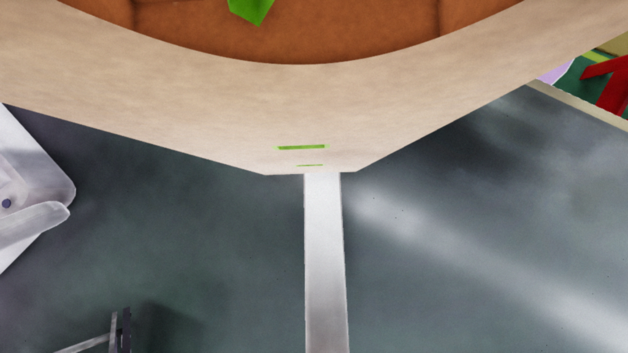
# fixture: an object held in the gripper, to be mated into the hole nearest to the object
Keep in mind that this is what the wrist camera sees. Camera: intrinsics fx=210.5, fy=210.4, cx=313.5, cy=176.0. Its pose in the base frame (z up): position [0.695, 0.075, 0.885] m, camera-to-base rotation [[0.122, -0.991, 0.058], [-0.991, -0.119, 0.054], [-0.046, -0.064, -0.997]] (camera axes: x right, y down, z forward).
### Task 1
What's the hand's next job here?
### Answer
Swing the object's tail end 3° away from the camera, pivoting on its leading end. Turn it 2° clockwise, as seen from its tail end. Shift the object 4 mm left and 4 mm towards the camera. Then slide it straight in.
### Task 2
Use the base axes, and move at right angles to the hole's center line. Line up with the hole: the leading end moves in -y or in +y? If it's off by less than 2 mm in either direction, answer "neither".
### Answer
+y
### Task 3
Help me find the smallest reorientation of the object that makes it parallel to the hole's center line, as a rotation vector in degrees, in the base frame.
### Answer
[0, -3, 1]
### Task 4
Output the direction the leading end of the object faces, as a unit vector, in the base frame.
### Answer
[0.99, 0.14, -0.05]
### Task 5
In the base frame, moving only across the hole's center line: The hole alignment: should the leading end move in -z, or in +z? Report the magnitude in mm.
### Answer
4 mm +z
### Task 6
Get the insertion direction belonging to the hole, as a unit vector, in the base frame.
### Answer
[0.99, 0.16, 0.00]
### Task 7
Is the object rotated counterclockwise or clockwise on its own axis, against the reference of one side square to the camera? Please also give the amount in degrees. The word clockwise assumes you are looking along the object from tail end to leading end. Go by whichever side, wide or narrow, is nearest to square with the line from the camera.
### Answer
2° counterclockwise
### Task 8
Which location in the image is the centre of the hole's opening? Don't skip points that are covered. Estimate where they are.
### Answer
(301, 147)
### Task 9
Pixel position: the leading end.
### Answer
(321, 173)
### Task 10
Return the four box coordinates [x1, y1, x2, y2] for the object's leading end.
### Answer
[303, 171, 340, 174]
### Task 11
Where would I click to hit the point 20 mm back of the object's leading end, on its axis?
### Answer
(323, 261)
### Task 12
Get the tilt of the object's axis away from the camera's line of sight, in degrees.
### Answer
82
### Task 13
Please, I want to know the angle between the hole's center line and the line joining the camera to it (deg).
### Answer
78
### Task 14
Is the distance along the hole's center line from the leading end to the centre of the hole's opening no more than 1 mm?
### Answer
no
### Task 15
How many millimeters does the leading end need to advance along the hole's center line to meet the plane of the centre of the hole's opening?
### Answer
5 mm
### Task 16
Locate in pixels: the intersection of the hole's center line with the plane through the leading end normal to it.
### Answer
(302, 172)
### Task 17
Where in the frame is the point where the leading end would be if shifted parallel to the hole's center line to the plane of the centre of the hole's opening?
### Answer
(321, 149)
